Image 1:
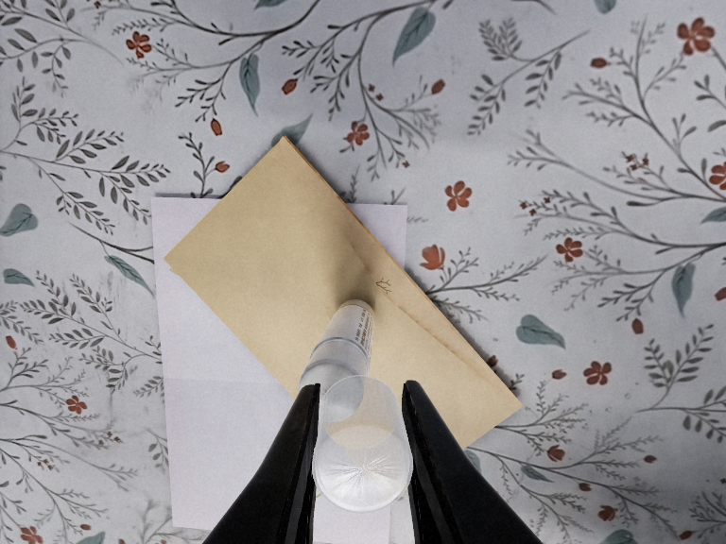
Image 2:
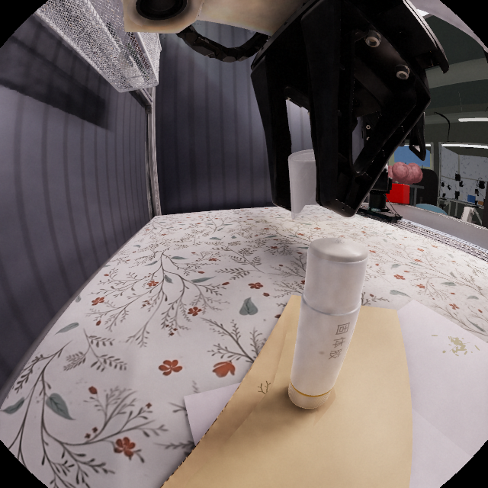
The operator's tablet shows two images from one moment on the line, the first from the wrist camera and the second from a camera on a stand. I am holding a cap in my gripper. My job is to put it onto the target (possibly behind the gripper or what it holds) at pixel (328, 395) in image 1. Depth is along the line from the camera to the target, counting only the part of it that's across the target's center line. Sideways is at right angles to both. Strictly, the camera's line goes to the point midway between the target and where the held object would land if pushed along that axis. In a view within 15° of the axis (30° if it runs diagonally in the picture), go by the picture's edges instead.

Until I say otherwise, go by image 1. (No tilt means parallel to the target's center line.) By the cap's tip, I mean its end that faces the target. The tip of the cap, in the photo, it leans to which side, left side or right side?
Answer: left
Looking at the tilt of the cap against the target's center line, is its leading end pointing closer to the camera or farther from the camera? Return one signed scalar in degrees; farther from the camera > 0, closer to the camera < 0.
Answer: 2.3
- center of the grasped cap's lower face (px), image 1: (360, 413)
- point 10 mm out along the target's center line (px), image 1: (323, 412)
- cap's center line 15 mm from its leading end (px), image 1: (361, 443)
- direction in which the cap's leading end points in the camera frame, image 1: [-0.04, -0.13, 0.99]
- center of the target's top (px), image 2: (339, 241)
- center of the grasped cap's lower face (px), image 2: (323, 217)
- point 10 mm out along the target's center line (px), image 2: (341, 214)
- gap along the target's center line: 7 mm
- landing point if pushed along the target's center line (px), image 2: (322, 233)
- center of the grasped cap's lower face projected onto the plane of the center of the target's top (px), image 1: (361, 401)
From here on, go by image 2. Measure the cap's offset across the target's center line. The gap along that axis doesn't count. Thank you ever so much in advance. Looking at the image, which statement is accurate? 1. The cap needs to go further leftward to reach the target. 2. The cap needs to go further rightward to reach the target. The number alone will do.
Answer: 2
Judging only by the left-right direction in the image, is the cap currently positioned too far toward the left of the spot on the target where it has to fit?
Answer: Yes
